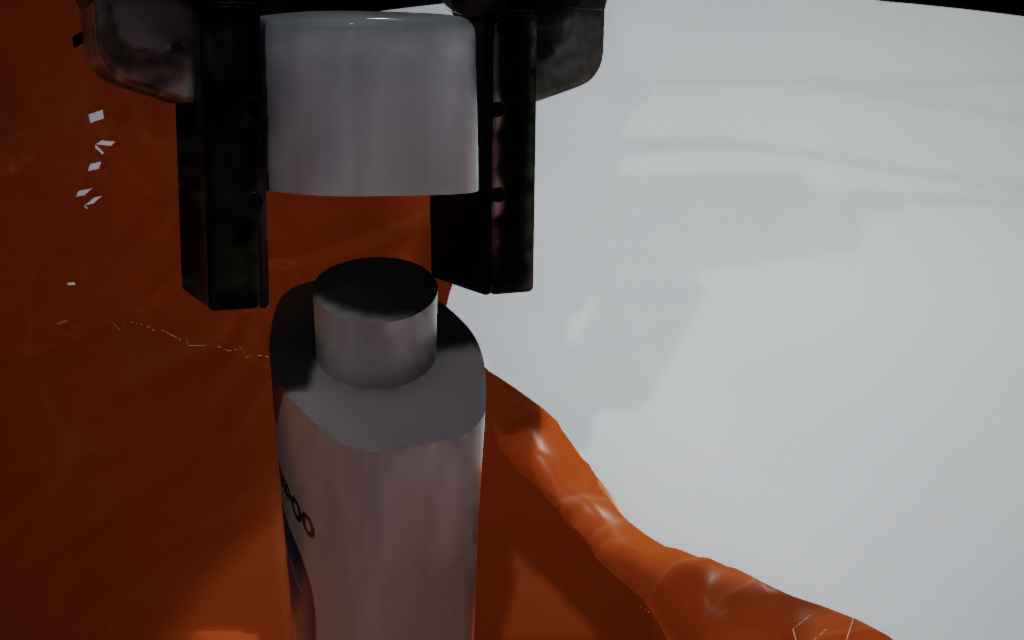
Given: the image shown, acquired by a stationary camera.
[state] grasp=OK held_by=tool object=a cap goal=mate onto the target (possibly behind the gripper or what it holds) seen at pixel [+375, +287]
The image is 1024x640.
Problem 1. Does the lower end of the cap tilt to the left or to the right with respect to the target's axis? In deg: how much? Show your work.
Lower end at [354, 186]
20 mm back along its center line: [351, 34]
If it were straight, that would be at [352, 44]
The difference has a component of 0.9 px to the left
At about 7.83 px/mm, that's 0.9 / 7.83 = 0.1 mm
Its upper end leans asin(0.1 / 20) = 0° that way
Final answer: 0°
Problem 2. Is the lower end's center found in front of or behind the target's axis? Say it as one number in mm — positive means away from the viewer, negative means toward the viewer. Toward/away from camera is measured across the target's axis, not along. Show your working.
Lower end at [354, 186], target at [375, 287]
Gap along the axis ≈ 18.1 mm
Pushed straight on, it lands at [357, 299]
Its miss has a component of 11.8 px toward the viewer
Scale that way ≈ 3.74 px/mm
Offset = 11.8 / 3.74 = 3.2 mm
Final answer: -3.2
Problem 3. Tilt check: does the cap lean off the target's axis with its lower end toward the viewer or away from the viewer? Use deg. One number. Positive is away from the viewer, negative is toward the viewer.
-24
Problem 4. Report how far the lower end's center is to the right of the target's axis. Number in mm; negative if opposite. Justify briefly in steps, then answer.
Lower end at [354, 186], target at [375, 287]
Gap along the axis ≈ 18.1 mm
Pushed straight on, it lands at [357, 299]
Its miss has a component of 18.5 px to the left
Scale that way ≈ 6.98 px/mm
Offset = 18.5 / 6.98 = 2.7 mm
Final answer: -2.7
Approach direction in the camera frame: [-0.06, 0.83, 0.55]
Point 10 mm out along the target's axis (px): [374, 227]
